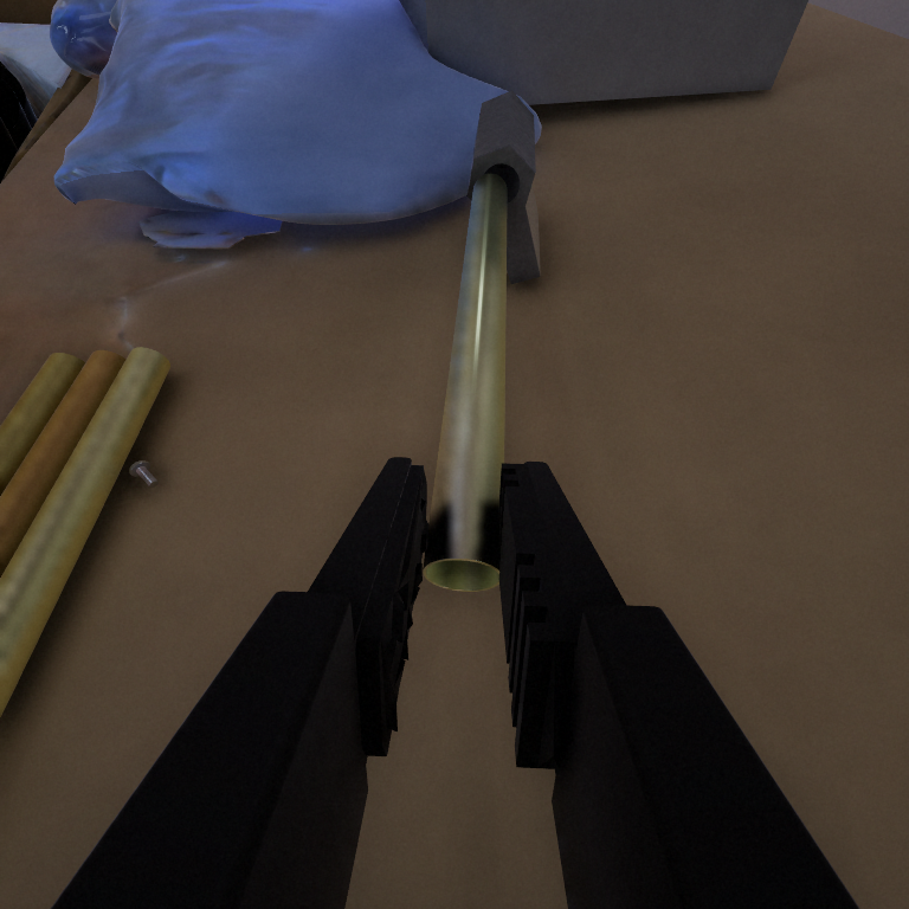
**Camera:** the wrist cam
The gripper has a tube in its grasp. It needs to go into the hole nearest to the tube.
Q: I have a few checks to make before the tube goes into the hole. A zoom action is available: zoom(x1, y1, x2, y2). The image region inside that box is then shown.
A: zoom(410, 120, 580, 290)
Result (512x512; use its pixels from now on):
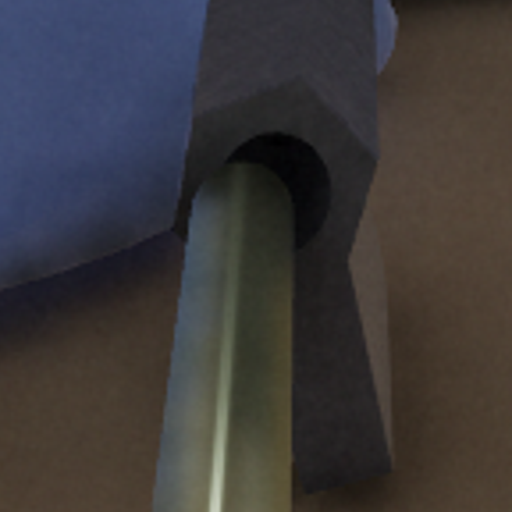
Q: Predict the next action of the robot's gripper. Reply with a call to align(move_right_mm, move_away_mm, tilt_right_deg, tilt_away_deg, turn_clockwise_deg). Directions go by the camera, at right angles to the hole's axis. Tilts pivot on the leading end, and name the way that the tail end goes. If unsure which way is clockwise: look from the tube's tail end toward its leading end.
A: align(3.6, -1.7, -1, 4, 0)
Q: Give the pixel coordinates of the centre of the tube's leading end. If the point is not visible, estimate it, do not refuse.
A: (241, 219)
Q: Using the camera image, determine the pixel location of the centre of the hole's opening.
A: (272, 197)
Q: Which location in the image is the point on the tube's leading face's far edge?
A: (238, 274)
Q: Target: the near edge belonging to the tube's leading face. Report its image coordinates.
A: (245, 161)
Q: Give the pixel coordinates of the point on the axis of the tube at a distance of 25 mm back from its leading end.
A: (235, 310)
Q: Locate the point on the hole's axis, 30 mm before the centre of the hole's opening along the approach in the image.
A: (264, 326)
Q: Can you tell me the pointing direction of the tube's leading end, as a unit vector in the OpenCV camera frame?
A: [0.08, -0.78, 0.62]
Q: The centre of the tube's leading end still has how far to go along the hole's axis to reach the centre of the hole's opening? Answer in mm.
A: 2.3 mm
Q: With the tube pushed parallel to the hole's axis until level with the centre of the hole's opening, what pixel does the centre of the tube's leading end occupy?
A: (242, 210)
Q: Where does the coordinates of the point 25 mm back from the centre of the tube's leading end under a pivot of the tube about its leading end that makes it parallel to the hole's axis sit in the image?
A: (232, 327)
